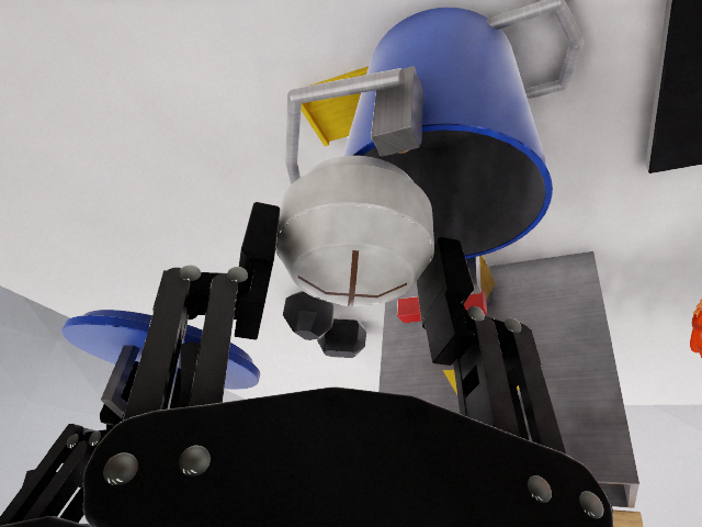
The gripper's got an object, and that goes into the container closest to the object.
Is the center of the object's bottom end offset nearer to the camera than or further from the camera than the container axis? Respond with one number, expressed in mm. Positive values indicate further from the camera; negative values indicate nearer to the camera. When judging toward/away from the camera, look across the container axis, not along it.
-4
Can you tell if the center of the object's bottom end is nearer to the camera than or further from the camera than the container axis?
Nearer
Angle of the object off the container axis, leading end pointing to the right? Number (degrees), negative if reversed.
-3.2
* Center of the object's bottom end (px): x=357, y=196
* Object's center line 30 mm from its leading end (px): x=352, y=282
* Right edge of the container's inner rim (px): x=541, y=211
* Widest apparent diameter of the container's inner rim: 206 px
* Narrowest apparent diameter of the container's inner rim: 127 px
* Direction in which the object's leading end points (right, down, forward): [0.05, -0.85, 0.52]
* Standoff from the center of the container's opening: 1 mm
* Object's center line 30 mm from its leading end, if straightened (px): x=346, y=282
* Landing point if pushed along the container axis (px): x=357, y=193
